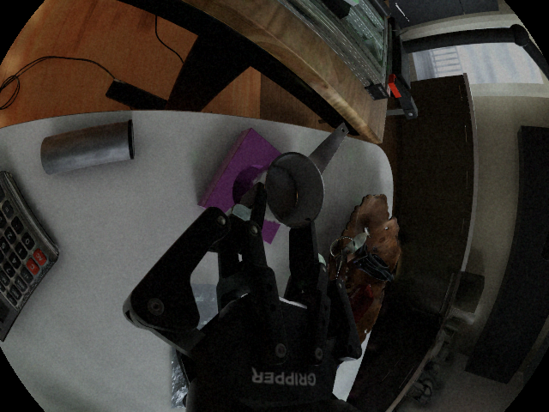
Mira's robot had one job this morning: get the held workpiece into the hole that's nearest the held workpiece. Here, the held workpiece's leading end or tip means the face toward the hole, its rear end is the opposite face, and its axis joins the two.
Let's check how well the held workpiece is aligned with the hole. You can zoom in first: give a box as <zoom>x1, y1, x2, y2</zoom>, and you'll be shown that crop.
<zoom>160, 130, 310, 280</zoom>
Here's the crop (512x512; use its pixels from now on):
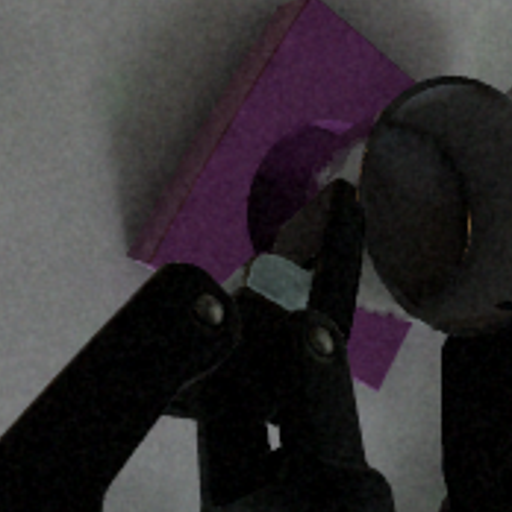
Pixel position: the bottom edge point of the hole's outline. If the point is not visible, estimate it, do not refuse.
(321, 300)
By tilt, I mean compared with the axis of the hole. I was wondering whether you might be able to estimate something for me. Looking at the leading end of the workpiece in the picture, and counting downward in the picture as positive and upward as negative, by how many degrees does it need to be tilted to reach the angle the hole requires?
-9°
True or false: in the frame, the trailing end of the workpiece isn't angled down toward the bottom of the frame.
True
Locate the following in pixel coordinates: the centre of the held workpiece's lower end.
(391, 217)
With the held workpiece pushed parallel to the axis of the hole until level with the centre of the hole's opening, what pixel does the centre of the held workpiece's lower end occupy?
(316, 209)
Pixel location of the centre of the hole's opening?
(330, 210)
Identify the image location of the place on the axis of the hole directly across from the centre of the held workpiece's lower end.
(406, 219)
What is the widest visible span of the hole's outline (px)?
180
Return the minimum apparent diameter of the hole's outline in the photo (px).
156
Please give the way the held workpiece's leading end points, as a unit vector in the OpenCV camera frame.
[-0.55, 0.04, 0.84]
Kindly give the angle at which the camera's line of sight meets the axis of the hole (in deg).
30
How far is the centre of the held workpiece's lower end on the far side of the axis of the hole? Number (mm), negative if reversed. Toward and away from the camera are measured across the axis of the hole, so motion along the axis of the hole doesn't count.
-4.6
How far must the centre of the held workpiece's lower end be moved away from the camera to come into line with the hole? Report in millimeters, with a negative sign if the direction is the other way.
4.6
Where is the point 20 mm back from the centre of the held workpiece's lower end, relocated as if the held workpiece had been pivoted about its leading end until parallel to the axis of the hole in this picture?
(443, 223)
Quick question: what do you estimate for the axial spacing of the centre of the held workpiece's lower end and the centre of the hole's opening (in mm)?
37.3
